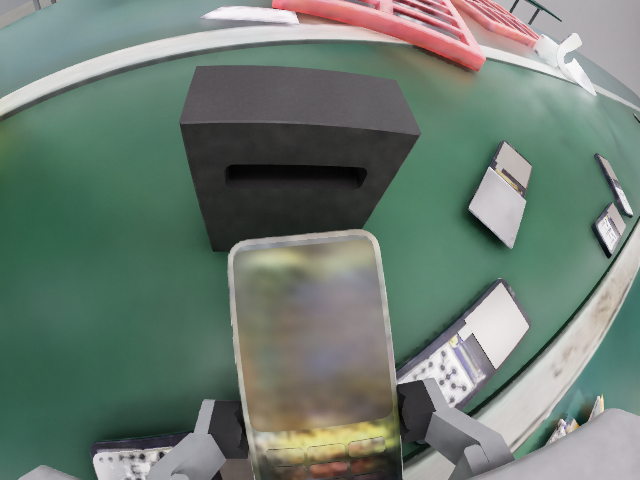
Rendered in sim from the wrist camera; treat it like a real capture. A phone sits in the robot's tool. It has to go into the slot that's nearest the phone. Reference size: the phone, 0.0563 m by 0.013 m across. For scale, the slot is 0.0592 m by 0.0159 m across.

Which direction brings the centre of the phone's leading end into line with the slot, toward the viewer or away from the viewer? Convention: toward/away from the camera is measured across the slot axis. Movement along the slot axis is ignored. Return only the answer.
Toward
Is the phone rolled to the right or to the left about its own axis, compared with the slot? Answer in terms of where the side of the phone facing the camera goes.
Left
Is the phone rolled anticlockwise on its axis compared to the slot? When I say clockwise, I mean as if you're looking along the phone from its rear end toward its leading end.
Yes
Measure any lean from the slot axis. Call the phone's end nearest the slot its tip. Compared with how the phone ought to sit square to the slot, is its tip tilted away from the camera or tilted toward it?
Toward it
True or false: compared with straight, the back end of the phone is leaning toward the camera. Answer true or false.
false
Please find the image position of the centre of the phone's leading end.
[301, 236]
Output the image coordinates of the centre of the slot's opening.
[297, 177]
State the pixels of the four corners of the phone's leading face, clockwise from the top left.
[233, 239], [369, 225], [363, 233], [239, 245]
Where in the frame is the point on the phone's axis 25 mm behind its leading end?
[308, 303]
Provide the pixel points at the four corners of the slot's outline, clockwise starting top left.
[223, 164], [370, 168], [359, 190], [225, 188]
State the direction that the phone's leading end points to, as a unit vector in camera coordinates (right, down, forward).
[-0.11, -0.97, 0.23]
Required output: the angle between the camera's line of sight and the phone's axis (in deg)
75
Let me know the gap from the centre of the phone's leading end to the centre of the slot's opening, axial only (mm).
25.8
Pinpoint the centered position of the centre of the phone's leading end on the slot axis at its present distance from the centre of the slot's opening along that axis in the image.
[302, 233]
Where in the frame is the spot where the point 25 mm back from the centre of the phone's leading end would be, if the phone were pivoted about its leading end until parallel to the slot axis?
[308, 300]
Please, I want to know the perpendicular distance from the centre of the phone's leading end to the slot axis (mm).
2.6
